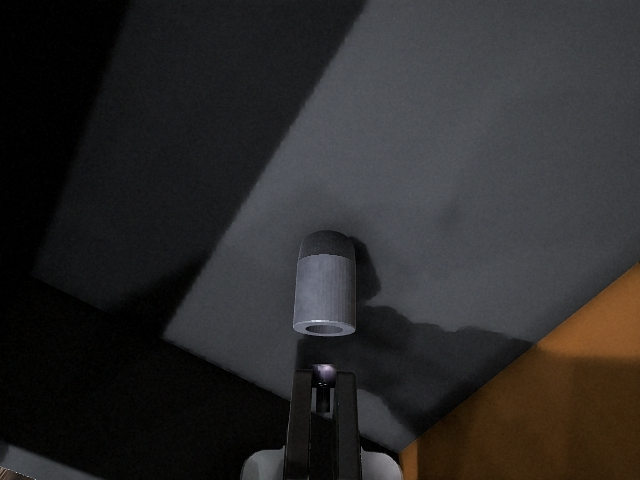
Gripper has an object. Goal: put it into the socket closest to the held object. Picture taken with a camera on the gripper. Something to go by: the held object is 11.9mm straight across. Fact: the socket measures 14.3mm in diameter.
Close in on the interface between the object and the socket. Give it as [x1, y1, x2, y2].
[240, 300, 400, 460]
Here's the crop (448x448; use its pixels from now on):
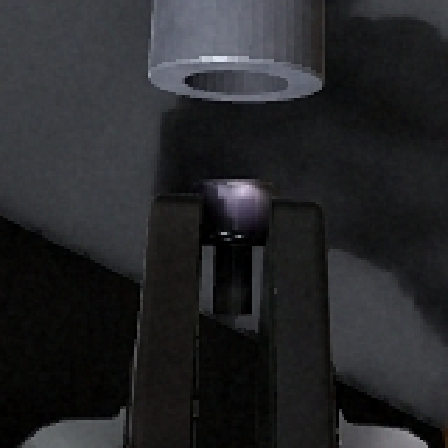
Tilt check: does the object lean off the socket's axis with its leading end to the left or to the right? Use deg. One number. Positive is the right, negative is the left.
-1
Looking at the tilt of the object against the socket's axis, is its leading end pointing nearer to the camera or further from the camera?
Nearer
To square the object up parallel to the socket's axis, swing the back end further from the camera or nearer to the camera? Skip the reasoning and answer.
Nearer
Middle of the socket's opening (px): [236, 83]
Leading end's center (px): [234, 181]
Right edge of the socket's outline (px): [289, 85]
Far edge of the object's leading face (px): [234, 184]
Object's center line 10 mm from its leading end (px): [233, 262]
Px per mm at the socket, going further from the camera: 1.7
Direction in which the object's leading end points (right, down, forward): [0.02, -0.93, 0.36]
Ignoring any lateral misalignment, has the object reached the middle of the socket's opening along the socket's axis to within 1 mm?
No
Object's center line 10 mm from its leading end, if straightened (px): [231, 262]
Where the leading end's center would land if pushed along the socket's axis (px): [237, 87]
